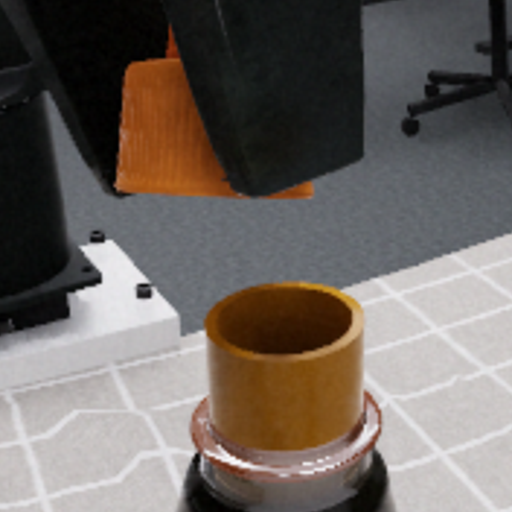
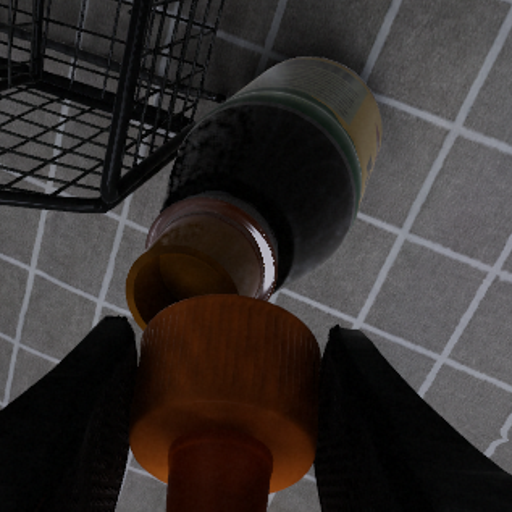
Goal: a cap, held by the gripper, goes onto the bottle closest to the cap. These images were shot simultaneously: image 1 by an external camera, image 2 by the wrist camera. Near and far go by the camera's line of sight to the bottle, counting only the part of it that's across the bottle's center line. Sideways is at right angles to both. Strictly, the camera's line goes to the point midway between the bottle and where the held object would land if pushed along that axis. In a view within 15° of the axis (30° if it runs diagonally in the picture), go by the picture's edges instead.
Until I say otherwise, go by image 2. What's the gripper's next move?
Tilt the cap's rear end 18° to the left and 11° nearer to the camera, pivoting on its leading end. Move the cap 13.2 mm to the left and 7.6 mm further from the camera. Then guide it straight on.
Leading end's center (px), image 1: [214, 194]
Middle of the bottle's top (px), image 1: [284, 319]
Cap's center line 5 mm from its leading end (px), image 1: [215, 162]
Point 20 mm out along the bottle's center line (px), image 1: [280, 196]
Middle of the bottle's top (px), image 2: [181, 301]
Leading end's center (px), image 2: [230, 354]
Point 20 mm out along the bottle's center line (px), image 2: [143, 353]
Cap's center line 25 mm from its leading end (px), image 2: [217, 485]
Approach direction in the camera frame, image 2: [0.27, -0.40, 0.87]
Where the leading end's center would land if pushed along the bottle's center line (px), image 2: [253, 309]
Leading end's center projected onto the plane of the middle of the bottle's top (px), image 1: [220, 289]
